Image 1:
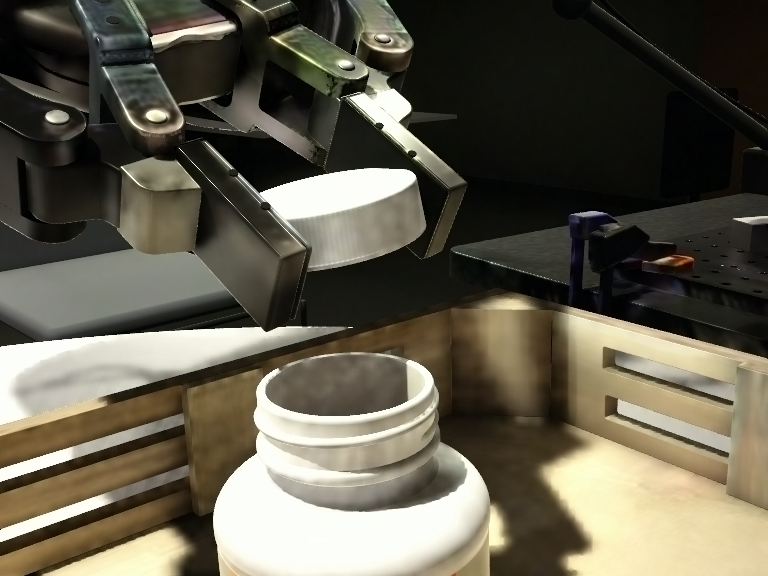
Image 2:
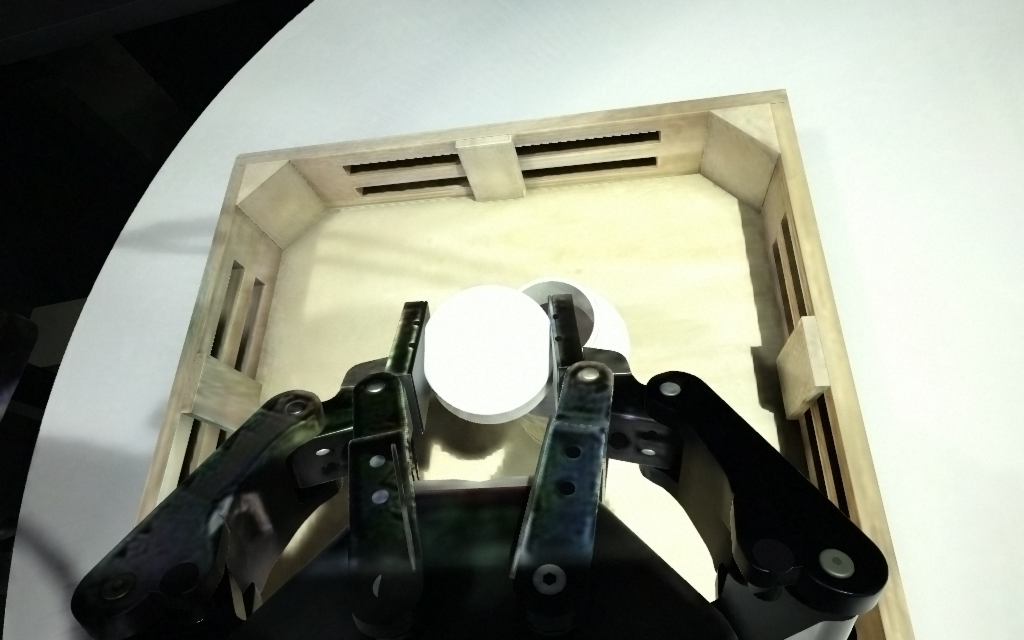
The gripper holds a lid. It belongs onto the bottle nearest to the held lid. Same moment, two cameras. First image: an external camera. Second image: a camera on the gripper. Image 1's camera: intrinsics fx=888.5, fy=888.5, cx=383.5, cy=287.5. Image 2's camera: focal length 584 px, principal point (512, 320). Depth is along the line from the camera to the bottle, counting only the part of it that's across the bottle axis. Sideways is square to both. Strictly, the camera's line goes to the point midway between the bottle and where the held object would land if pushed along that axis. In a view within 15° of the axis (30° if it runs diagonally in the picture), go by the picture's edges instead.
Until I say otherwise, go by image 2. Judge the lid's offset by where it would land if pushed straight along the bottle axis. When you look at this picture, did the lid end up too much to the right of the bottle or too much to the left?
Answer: left

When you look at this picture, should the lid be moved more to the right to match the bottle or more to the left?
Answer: right

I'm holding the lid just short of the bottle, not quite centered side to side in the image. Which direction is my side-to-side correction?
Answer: Rightward.

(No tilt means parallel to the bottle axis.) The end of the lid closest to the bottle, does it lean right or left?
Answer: It leans left.

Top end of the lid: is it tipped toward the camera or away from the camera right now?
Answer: toward

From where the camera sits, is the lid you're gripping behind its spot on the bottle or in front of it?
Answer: In front
